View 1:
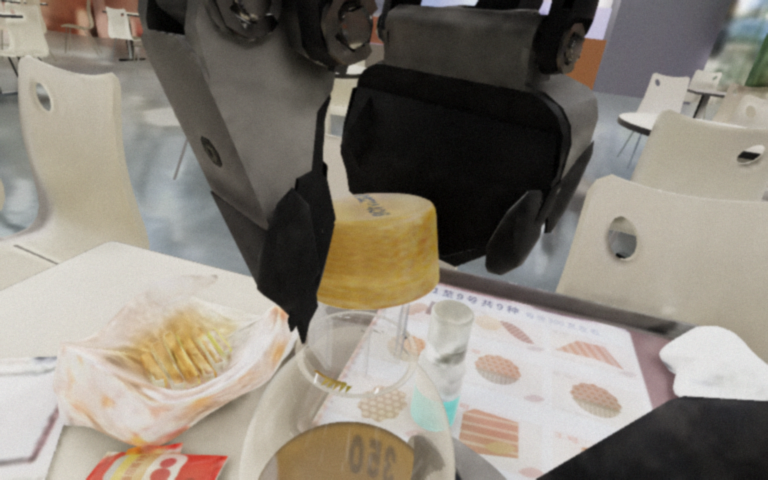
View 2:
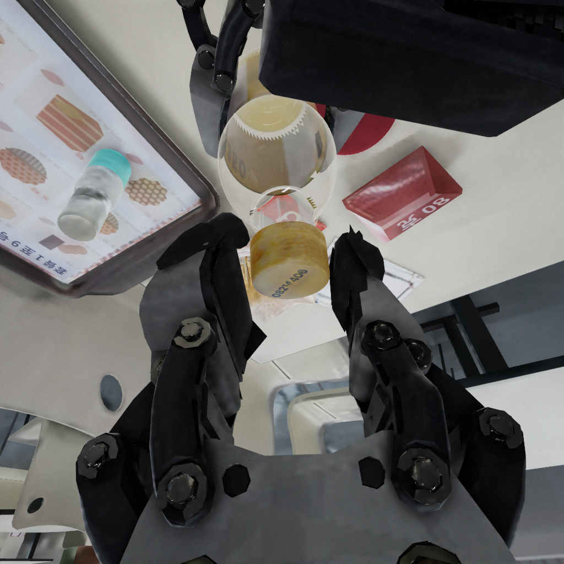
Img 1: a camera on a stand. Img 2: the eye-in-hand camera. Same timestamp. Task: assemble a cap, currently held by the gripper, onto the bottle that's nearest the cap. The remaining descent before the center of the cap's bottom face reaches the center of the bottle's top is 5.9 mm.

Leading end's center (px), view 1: [373, 281]
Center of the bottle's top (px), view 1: [361, 297]
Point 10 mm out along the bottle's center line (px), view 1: [364, 259]
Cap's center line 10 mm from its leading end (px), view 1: [370, 237]
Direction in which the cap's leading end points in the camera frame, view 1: [0.06, 0.95, 0.30]
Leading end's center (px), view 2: [287, 244]
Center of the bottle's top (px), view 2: [287, 240]
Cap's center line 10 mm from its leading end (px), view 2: [289, 266]
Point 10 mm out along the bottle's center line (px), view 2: [289, 257]
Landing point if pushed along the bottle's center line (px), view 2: [286, 234]
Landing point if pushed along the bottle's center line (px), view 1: [371, 303]
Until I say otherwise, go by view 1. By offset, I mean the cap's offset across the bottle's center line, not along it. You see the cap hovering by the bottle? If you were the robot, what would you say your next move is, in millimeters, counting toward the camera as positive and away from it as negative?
-2 mm
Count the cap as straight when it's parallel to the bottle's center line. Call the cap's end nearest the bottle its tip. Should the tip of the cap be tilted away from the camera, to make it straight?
Yes
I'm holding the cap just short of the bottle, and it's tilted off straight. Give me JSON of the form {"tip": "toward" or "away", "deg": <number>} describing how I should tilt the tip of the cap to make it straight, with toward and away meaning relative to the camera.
{"tip": "away", "deg": 10}
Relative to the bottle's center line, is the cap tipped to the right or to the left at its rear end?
Left
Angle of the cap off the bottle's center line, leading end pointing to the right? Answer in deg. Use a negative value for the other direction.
9
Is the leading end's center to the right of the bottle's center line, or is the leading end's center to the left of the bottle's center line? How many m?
Right, 0.002 m
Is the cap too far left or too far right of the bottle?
right
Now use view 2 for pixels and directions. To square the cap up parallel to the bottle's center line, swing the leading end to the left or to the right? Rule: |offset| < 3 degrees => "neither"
neither
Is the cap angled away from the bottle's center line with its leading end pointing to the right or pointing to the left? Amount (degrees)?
Right, 1 degree
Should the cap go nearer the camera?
No
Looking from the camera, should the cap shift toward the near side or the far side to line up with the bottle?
Far side
